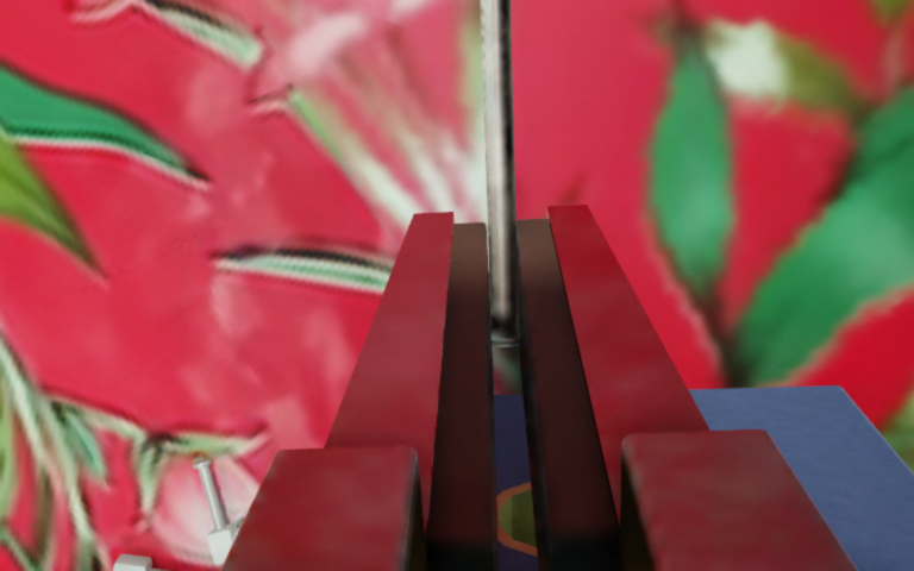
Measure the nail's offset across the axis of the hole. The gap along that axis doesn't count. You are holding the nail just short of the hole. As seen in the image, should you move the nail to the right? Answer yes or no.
Yes
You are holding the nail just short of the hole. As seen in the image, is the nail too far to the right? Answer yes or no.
No
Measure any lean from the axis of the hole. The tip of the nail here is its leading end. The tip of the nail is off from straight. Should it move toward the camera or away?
away
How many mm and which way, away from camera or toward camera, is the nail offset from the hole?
1.4 mm away from the camera.
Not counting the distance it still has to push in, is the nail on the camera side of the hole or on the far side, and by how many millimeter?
On the far side, 1.4 mm.
